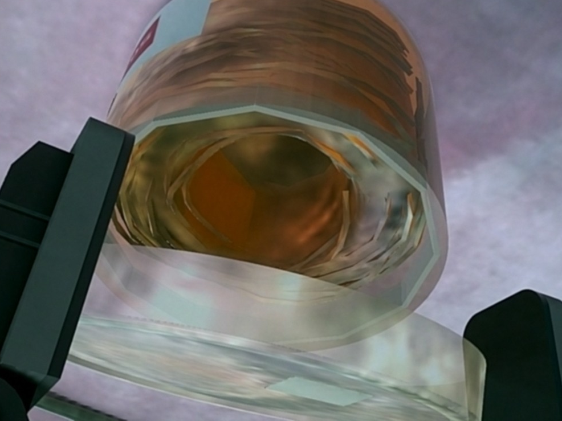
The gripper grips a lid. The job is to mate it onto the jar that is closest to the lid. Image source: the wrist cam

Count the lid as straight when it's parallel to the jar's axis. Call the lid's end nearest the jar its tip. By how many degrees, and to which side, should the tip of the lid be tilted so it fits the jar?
5.0° to the left
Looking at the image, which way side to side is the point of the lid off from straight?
Right
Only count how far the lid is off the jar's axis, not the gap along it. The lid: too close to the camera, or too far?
Too close
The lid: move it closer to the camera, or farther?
Farther
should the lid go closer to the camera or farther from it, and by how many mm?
farther from the camera, 7 mm
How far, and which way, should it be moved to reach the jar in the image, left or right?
1 mm left
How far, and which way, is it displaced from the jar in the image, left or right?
1 mm right
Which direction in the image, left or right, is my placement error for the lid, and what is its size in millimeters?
Right, 1 mm
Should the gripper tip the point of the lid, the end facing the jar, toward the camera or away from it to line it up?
Away from it
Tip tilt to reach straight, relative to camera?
22.7° away from the camera.
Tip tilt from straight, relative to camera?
22.7° toward the camera.
